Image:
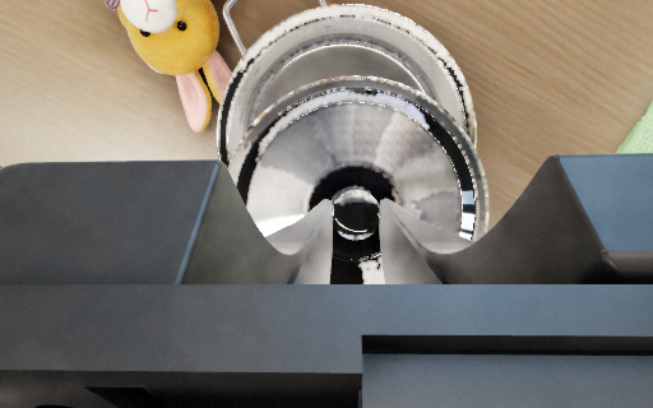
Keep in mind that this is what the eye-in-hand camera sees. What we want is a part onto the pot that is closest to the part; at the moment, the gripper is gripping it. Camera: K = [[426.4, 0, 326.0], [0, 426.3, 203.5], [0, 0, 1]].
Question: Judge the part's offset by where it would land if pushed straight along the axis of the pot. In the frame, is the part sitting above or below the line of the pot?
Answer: Below
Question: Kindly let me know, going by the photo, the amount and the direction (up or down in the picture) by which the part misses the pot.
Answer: Down, 25.3 mm
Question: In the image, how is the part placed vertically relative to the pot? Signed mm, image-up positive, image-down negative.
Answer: -25.3 mm
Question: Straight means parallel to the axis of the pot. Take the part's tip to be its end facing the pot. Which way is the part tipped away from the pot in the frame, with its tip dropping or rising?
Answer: dropping
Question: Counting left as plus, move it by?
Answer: 2.9 mm
